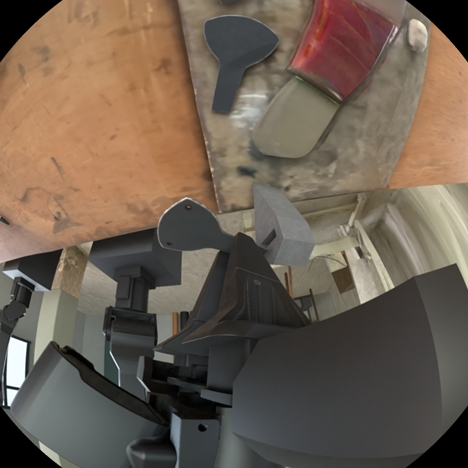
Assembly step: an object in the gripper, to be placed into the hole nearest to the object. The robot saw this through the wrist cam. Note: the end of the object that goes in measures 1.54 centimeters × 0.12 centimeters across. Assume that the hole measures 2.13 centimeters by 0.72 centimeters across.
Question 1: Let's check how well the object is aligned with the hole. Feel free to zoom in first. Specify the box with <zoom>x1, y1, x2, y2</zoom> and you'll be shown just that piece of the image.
<zoom>170, 210, 300, 340</zoom>
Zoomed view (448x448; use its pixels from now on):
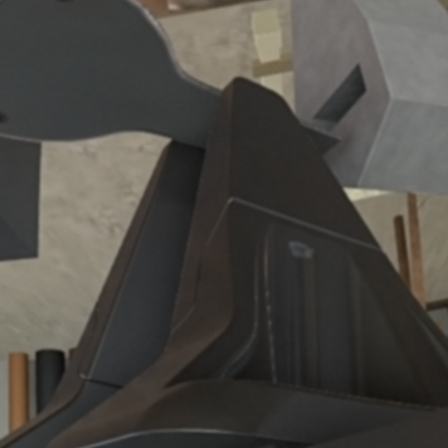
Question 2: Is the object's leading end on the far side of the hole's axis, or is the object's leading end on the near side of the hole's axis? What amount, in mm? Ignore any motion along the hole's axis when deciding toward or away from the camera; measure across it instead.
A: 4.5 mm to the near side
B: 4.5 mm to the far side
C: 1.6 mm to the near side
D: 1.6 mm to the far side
A
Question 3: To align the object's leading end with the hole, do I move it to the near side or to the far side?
Far side
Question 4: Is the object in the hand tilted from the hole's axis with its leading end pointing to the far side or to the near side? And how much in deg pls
4 degrees to the far side
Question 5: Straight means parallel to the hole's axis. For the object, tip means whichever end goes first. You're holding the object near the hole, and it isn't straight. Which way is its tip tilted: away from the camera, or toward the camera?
away
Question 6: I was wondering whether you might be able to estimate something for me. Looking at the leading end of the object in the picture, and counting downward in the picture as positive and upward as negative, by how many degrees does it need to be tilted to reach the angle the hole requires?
-9°
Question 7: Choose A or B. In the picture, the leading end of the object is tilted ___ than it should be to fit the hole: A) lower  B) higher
A
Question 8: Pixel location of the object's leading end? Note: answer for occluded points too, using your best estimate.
(321, 155)
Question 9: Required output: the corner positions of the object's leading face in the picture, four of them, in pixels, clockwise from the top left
(300, 169), (342, 135), (343, 140), (301, 174)
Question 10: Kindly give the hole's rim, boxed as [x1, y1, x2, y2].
[311, 62, 366, 145]
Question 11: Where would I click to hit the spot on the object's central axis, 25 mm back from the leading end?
(214, 121)
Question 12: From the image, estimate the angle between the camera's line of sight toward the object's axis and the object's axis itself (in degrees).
57
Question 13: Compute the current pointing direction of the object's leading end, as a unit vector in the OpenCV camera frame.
[0.87, 0.30, 0.40]
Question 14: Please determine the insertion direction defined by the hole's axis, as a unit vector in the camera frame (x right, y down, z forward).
[0.92, 0.14, 0.36]
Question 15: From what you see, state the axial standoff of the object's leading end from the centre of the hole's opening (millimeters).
5.0
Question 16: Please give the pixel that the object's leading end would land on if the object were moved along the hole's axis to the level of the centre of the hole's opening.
(341, 157)
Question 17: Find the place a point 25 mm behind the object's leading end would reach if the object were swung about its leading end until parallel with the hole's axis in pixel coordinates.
(206, 142)
